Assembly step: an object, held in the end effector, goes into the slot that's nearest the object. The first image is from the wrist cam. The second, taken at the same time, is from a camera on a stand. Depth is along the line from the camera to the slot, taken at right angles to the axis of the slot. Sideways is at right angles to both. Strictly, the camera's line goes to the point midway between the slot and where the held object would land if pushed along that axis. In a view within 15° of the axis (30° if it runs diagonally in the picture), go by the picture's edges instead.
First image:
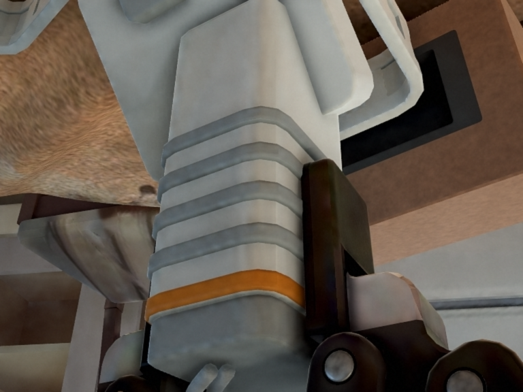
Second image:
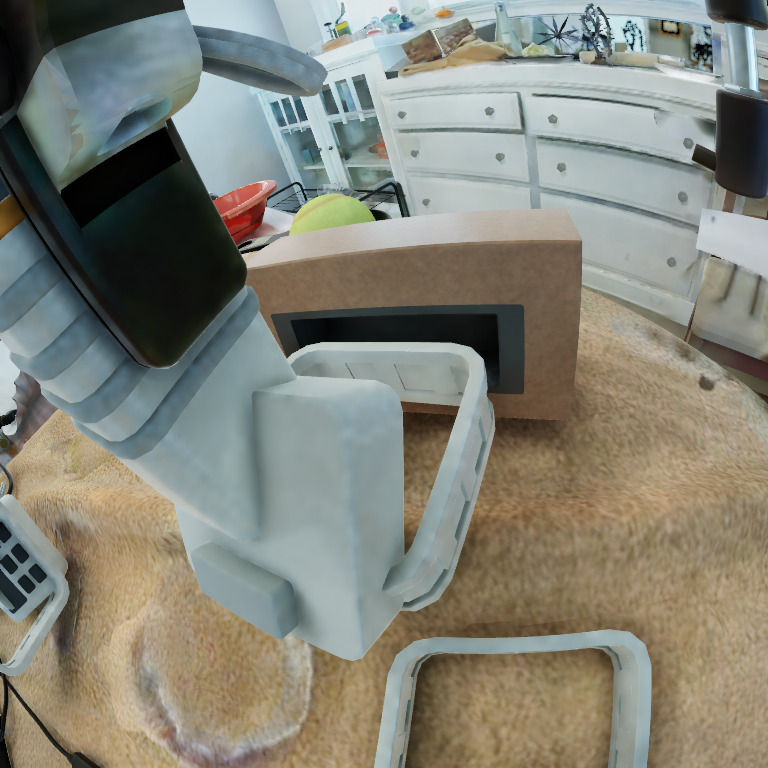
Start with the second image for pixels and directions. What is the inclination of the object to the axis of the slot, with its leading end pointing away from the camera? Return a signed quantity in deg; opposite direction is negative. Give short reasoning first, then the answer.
If it were straight, the object would be seen about 41° from end-on
It's seen about 53° from end-on
Its tail end leans 53 - 41 = 12° away from the camera, so its leading end points towards the camera
=> -12
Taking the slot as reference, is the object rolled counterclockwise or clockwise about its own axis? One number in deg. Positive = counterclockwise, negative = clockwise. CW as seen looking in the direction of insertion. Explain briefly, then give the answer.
Across its leading end, its midline runs from [325, 365] to [476, 372]
Matched to the slot, that would run from [323, 362] to [477, 376]
So it's rolled about 4° counterclockwise
=> +4
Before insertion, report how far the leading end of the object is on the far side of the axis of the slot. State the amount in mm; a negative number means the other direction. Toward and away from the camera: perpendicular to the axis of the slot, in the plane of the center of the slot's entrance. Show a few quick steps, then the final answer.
The second image: leading end at [393, 368], slot at [390, 350]
The first image: leading end at [326, 117], slot at [340, 130]
Let g be the gap along the axis, d the offset away from the second image's camera, and s the offset to the right in the second image
s ≈ 4.0 mm
In the second image it looks 5.0 mm out along the axis: 0.62 g + 0.78 d - 0.02 s = 5.0
In the first image it looks -0.9 mm across the axis (down is positive): -0.95 d + 0.32 s = -0.9
Solving: g = 5.3 mm, d = 2.3 mm
=> +2.3
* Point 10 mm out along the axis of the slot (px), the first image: [326, 120]
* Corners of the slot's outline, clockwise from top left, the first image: [250, 136], [433, 48], [453, 122], [258, 202]
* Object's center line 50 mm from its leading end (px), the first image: [250, 25]
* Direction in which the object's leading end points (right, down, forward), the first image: [0.53, 0.46, 0.71]
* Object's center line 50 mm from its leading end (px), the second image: [334, 491]
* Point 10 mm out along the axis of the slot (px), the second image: [381, 366]
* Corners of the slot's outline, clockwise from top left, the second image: [289, 320], [496, 313], [500, 386], [311, 379]
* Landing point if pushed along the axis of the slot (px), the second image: [397, 360]
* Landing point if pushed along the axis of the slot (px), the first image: [333, 122]
